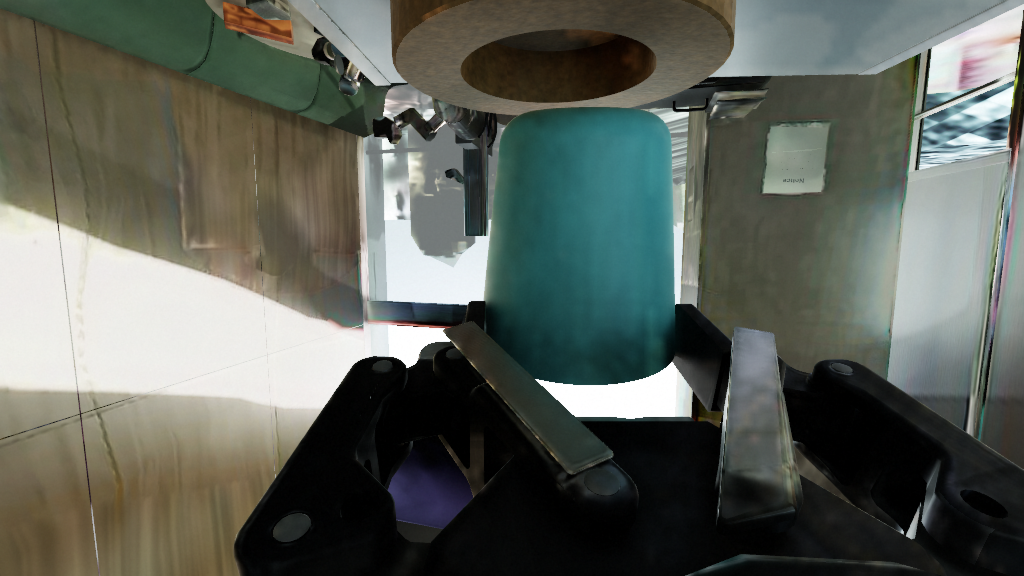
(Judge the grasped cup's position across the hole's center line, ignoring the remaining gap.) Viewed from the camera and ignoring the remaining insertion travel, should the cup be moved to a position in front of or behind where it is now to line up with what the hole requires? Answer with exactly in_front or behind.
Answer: behind
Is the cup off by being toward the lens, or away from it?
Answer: Toward the lens, 3.0 mm.
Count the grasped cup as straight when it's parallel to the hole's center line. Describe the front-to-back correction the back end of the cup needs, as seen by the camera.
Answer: Leaning toward the camera
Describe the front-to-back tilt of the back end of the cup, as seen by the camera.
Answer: Leaning away from the camera
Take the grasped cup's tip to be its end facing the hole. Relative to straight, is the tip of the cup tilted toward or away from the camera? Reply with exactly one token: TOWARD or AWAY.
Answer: TOWARD
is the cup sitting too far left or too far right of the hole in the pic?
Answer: too far right
